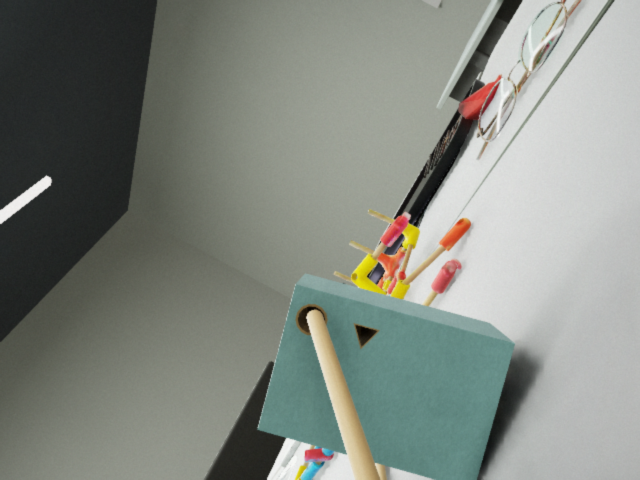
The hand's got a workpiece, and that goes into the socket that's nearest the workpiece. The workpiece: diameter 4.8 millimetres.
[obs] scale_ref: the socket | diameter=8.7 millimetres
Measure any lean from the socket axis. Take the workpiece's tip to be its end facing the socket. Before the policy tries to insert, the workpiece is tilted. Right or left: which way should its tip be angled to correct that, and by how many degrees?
Right, 12 degrees

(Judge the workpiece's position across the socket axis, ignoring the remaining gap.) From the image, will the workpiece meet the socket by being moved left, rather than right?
Yes

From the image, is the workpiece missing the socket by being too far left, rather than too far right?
No

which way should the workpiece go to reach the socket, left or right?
left

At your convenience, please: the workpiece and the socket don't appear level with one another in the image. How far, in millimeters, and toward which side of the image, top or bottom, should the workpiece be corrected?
Toward the bottom, 3.7 mm

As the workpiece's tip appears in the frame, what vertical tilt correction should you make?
Tip tilted down

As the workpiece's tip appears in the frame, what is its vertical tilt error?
Tip tilted up
